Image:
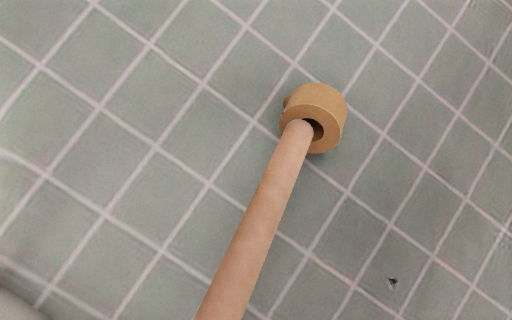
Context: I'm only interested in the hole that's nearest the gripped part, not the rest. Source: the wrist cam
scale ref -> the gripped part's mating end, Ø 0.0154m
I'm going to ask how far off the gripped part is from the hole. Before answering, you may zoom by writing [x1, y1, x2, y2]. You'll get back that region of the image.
[260, 80, 380, 200]
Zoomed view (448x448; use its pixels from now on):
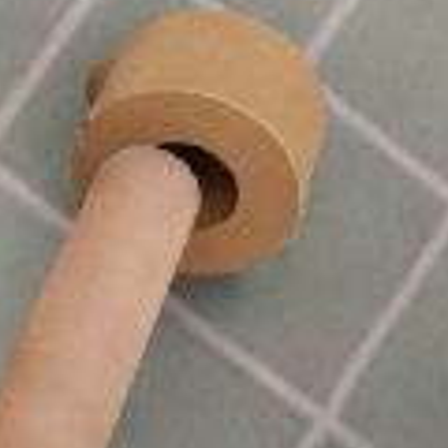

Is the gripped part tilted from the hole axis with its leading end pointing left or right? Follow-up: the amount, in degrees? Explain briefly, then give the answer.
Leading end at (154,177)
30 mm back along its center line: (93,318)
If it were straight, that would be at (96,316)
The difference has a component of 2.3 px left
At about 7.69 px/mm, that's 2.3 / 7.69 = 0.3 mm
Its back end leans asin(0.3 / 30) = 1° that way, so its leading end points right
So: 1° right

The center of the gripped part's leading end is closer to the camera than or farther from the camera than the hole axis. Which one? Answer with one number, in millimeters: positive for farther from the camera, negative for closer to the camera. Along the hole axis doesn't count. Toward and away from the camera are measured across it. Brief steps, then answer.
Leading end at (154,177), hole at (183,187)
Gap along the axis ≈ 0.6 mm
Pushed straight in, it lands at (155,174)
Its miss has a component of 2.1 px closer to the camera
Scale that way ≈ 5.26 px/mm
Offset = 2.1 / 5.26 = 0.4 mm
So: -0.4

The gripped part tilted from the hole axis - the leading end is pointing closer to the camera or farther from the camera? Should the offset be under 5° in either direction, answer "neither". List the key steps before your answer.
Leading end at (154,177)
30 mm back along its center line: (93,318)
If it were straight, that would be at (96,316)
The difference has a component of 2.9 px farther from the camera
At about 5.2 px/mm, that's 2.9 / 5.2 = 0.6 mm
Its back end leans asin(0.6 / 30) = 1° that way, so its leading end points closer to the camera
So: neither
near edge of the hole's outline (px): (200,147)
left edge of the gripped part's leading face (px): (111,160)
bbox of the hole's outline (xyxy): [129, 142, 238, 230]
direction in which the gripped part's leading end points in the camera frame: [0.35, -0.68, 0.65]
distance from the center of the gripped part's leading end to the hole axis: 4.5 mm
